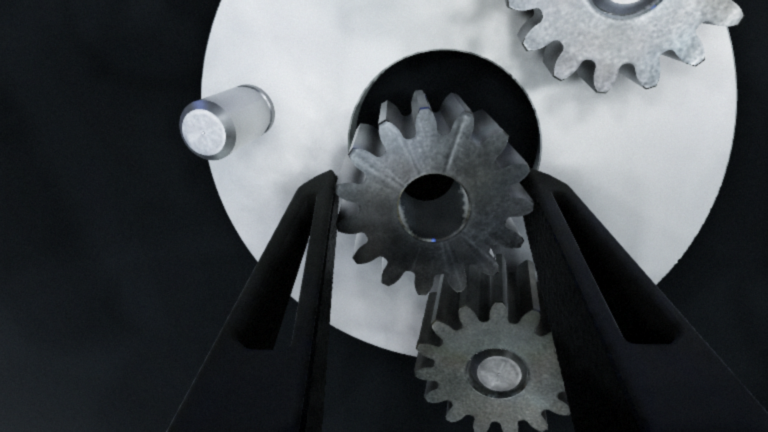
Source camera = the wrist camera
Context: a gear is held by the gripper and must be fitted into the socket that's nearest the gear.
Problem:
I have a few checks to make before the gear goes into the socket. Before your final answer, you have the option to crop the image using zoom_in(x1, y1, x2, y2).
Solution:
zoom_in(290, 0, 630, 340)
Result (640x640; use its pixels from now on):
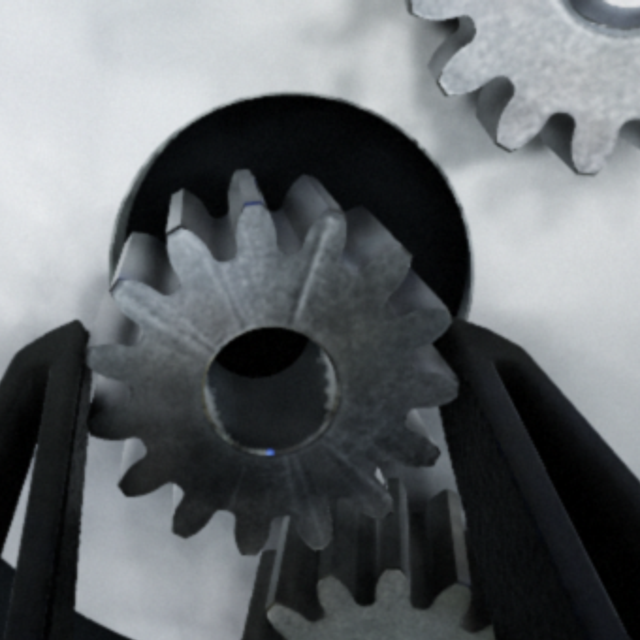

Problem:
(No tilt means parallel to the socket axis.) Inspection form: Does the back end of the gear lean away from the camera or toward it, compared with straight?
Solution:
The back end leans 5° toward the camera.

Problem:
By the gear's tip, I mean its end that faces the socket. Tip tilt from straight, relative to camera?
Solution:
5° away from the camera.

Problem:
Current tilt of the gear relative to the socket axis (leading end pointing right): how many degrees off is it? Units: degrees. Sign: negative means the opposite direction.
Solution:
-9

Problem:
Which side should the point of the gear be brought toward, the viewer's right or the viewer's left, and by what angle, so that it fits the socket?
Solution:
The viewer's right, 9°

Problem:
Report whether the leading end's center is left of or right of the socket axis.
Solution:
Left

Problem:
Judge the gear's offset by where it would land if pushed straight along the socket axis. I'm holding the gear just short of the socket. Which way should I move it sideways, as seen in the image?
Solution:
Right.

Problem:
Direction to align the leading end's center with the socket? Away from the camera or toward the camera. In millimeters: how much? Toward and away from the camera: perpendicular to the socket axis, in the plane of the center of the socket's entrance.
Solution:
5.6 mm toward
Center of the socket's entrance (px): [284, 282]
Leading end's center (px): [256, 325]
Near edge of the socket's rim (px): [352, 104]
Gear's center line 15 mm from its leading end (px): [263, 360]
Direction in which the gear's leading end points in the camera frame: [0.02, -0.36, 0.93]
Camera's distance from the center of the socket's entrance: 13.7 cm
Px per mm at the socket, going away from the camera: 7.0
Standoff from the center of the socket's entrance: 5.3 mm
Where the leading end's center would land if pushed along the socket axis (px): [261, 314]
